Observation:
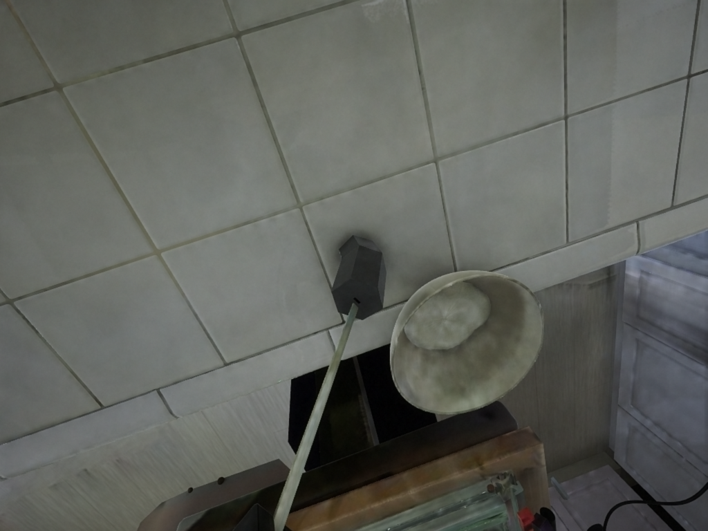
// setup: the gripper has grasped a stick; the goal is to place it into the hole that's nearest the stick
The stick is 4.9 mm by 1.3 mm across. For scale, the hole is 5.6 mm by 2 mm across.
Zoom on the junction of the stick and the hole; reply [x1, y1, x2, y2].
[300, 260, 400, 360]
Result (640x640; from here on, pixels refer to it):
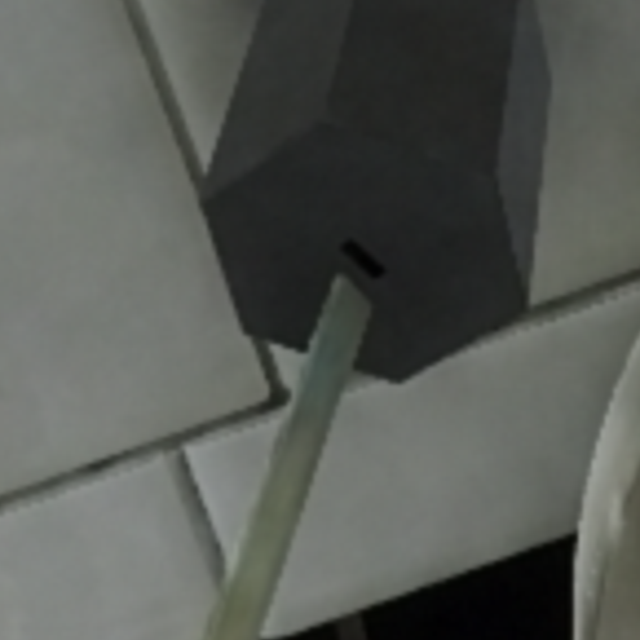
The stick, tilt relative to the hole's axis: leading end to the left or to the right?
Right
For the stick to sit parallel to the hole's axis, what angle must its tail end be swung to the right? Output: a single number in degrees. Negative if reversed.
5
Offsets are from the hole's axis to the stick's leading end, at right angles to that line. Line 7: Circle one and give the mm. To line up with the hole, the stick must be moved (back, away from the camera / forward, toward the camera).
Forward, toward the camera, 2 mm
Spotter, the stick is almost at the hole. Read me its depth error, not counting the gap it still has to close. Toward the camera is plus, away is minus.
-2 mm
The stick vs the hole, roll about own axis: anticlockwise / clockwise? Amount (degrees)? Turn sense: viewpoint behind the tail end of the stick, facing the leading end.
Can't tell exactly from this view: probably between 28° clockwise and 1° anticlockwise. I'd look again from closer, or from another side.
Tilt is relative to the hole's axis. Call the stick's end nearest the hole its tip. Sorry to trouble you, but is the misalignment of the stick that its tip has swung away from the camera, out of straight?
Yes
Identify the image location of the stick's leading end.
(353, 292)
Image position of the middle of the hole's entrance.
(362, 259)
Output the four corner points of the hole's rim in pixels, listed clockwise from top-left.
(337, 246), (351, 238), (388, 271), (374, 280)
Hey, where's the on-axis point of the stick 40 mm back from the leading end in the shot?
(254, 570)
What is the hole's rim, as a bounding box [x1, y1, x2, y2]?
[337, 238, 388, 280]
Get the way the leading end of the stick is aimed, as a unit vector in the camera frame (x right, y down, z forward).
[0.21, -0.48, 0.85]
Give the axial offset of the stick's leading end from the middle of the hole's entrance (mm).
3 mm
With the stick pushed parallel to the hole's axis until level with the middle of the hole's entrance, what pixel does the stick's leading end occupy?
(357, 271)
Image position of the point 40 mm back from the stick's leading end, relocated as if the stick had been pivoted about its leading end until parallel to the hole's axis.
(287, 602)
